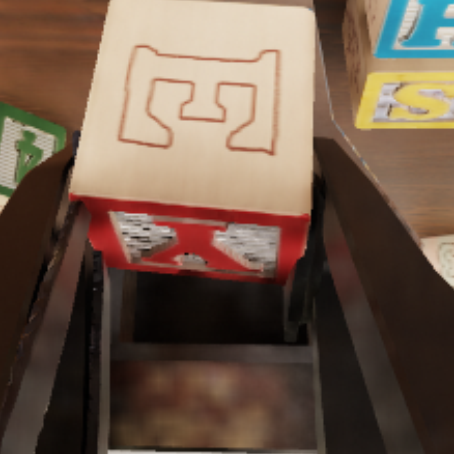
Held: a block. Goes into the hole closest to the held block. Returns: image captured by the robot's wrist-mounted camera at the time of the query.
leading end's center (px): [208, 180]
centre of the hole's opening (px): [217, 241]
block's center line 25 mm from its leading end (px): [201, 109]
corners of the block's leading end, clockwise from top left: [133, 90], [303, 103], [298, 288], [101, 267]
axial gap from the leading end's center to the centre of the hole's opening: 10.0 mm
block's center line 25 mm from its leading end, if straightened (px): [202, 110]
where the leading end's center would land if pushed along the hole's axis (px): [210, 202]
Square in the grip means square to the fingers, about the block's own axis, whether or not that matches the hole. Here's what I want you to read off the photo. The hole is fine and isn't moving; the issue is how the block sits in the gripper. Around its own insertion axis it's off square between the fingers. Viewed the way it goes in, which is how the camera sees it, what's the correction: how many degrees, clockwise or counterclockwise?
5.5 degrees counterclockwise
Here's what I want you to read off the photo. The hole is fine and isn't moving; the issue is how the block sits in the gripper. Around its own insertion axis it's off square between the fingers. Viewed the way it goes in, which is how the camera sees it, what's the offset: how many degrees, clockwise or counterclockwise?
5.5 degrees clockwise
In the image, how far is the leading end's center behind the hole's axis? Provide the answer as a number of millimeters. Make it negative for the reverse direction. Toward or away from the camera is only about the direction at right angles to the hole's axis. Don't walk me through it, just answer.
6.5
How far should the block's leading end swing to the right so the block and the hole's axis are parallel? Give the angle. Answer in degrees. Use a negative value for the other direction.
-0.4
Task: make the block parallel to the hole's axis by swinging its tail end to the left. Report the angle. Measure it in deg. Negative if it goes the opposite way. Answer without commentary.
-0.4
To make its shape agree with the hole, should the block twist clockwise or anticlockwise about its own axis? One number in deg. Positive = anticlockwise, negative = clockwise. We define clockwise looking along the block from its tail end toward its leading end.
5.1
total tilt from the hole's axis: 0.5 deg
